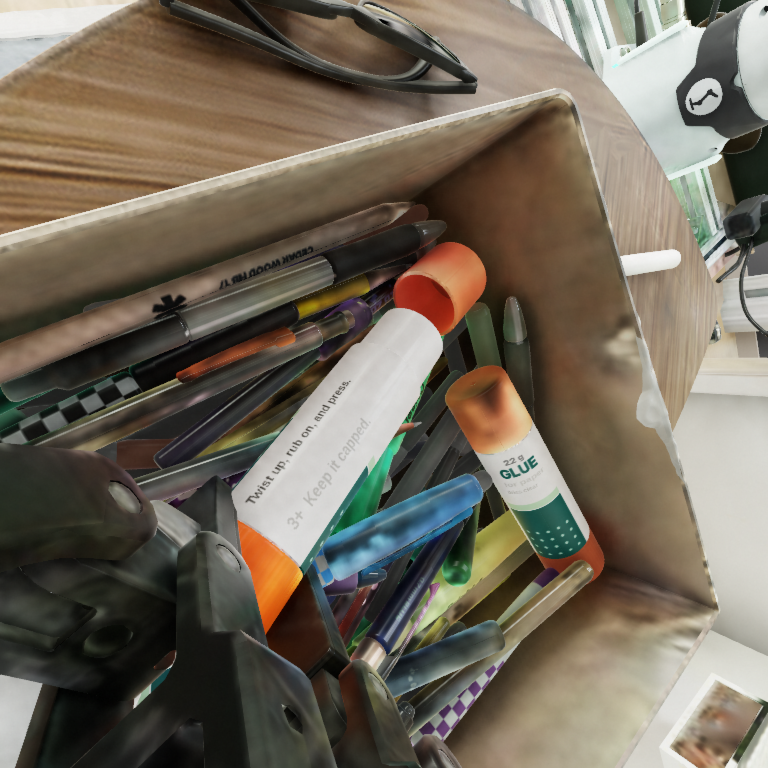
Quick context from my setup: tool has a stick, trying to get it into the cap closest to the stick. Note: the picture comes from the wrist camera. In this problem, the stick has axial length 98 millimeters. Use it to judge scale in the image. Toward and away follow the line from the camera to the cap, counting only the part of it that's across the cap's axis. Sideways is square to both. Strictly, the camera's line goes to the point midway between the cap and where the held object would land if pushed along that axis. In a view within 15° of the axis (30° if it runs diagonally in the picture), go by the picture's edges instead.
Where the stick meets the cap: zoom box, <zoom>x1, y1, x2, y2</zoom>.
<zoom>180, 230, 580, 630</zoom>
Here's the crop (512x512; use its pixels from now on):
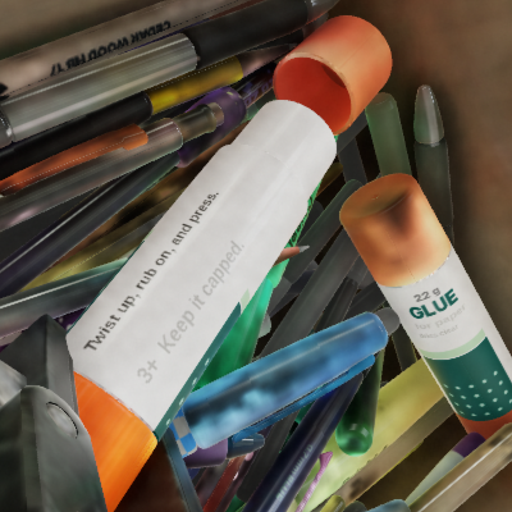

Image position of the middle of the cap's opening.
x=312, y=96

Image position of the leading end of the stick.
x=295, y=136

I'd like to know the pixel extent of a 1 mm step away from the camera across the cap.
2.6

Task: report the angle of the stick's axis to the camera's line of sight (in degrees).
50

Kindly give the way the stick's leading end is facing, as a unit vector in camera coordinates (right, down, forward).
[0.49, -0.68, 0.54]

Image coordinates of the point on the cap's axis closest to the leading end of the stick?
x=284, y=125

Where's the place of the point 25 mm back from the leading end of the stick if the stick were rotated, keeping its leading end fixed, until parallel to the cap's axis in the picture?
x=241, y=194

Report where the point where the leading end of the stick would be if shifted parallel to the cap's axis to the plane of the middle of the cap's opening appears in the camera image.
x=323, y=107

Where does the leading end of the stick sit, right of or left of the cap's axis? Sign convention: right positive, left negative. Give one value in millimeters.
4

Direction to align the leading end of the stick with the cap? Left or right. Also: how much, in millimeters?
4 mm left

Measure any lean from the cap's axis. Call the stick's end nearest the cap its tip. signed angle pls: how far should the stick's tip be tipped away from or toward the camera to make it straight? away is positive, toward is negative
+2°

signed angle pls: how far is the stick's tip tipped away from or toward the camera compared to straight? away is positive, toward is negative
-2°
